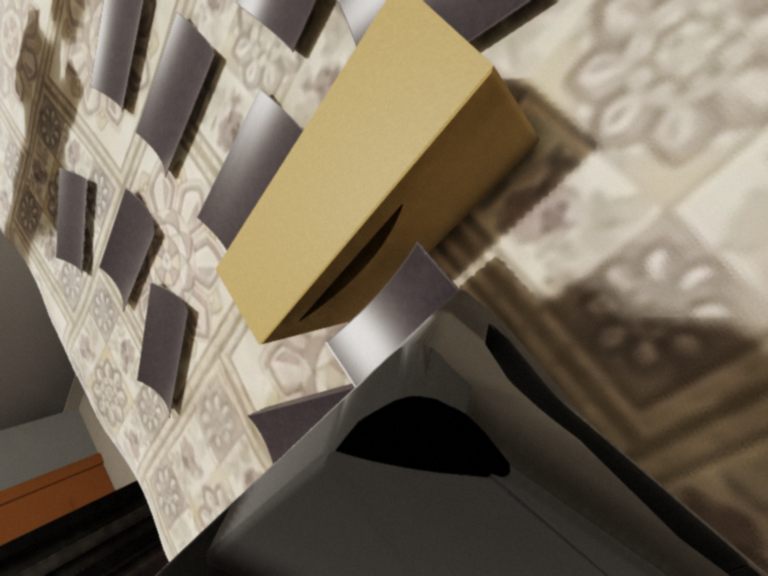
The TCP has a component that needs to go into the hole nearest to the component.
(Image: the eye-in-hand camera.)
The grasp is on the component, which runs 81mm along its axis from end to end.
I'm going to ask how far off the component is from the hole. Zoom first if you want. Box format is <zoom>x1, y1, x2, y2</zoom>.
<zoom>260, 160, 480, 380</zoom>
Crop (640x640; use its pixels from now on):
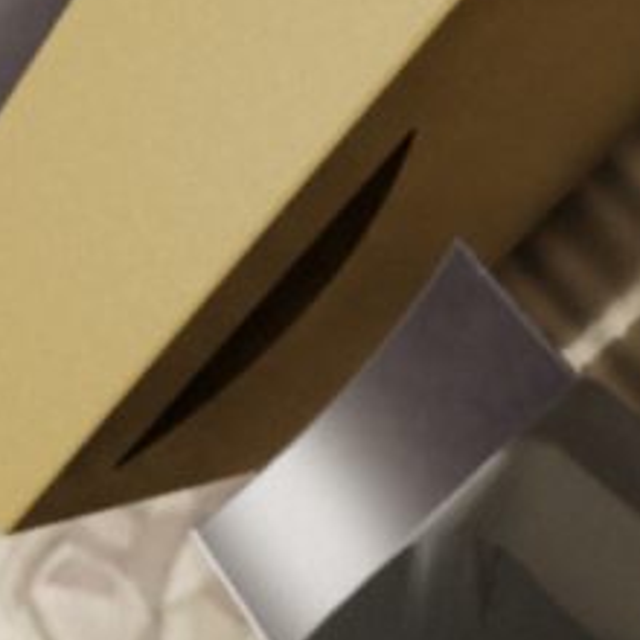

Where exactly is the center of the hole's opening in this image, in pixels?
(274, 316)

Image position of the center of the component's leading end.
(326, 394)

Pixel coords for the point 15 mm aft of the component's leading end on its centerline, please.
(407, 503)

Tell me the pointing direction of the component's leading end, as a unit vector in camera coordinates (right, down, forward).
[-0.58, -0.75, 0.32]

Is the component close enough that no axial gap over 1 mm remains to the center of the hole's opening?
No

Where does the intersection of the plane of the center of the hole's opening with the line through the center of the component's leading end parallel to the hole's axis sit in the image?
(284, 335)

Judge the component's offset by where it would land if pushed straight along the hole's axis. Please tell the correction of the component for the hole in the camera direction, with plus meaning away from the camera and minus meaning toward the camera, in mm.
-6.4 mm

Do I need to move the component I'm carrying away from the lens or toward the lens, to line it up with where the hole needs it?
I need to move it toward the lens.

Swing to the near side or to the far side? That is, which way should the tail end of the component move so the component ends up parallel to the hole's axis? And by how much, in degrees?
Far side, 2°

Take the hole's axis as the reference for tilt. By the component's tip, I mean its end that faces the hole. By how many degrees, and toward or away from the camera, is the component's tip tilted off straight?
2 degrees, away from the camera.
